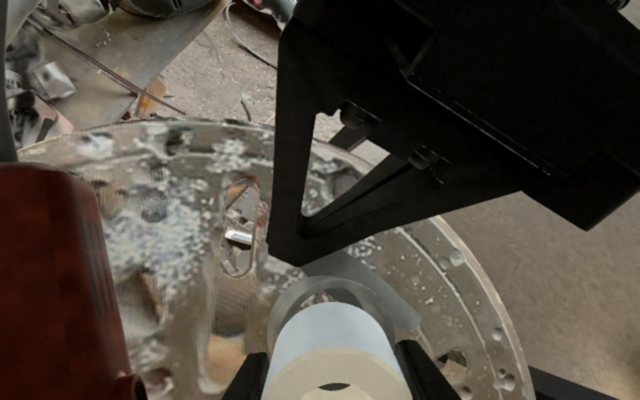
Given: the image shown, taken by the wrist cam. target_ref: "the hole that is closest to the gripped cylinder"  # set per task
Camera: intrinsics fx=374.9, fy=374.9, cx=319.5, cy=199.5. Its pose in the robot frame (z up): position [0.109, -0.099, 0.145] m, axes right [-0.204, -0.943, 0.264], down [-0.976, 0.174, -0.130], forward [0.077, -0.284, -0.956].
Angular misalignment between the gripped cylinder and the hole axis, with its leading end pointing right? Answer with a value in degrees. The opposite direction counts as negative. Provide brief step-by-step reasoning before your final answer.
Leading end at (332,357)
20 mm back along its center line: (335,395)
If it were straight, that would be at (355,379)
The difference has a component of 19.8 px left
At about 3.88 px/mm, that's 19.8 / 3.88 = 5.1 mm
Its tail end leans asin(5.1 / 20) = 15° that way, so its leading end points right
So: +15

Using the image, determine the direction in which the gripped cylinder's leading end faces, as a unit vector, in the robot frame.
[0.13, -0.29, -0.95]

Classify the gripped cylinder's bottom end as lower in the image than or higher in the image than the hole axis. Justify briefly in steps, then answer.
Leading end at (332,357), hole at (338,343)
Gap along the axis ≈ 6.0 mm
Pushed straight in, it lands at (326,352)
Its miss has a component of 7.6 px down in the image
Scale that way ≈ 3.32 px/mm
Offset = 7.6 / 3.32 = 2.3 mm
So: lower

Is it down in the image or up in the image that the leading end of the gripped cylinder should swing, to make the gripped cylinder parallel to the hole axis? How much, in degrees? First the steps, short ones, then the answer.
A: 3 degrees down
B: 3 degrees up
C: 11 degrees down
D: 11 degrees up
Leading end at (332,357)
20 mm back along its center line: (335,395)
If it were straight, that would be at (355,379)
The difference has a component of 15.9 px down in the image
At about 4.32 px/mm, that's 15.9 / 4.32 = 3.7 mm
Its tail end leans asin(3.7 / 20) = 11° that way, so its leading end points up in the image
So: C

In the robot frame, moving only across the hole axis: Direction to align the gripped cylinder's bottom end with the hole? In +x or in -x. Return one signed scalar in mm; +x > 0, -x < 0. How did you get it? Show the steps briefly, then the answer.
Move right ≈ 4.1 mm, along [-0.21, -0.98, 0.00]
Move down in the image ≈ -2.3 mm, along [-0.98, 0.21, 0.00]
x: 4.1 × -0.21 + -2.3 × -0.98 = 1.4 mm
So: +1.4

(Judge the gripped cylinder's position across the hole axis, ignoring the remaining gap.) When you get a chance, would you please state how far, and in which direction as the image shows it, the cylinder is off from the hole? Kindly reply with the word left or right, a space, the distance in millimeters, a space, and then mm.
left 4.1 mm

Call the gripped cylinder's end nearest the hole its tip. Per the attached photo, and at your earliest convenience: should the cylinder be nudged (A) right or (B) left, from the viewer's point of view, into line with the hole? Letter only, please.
A

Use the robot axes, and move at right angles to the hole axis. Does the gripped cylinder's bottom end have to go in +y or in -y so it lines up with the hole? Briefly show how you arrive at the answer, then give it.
Move right ≈ 4.1 mm, along [-0.21, -0.98, 0.00]
Move down in the image ≈ -2.3 mm, along [-0.98, 0.21, 0.00]
y: 4.1 × -0.98 + -2.3 × 0.21 = -4.5 mm
So: -y
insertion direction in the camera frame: [-0.26, 0.13, 0.96]
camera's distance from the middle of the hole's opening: 12.7 cm
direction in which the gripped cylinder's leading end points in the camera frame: [0.00, -0.05, 1.00]
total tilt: 18 degrees
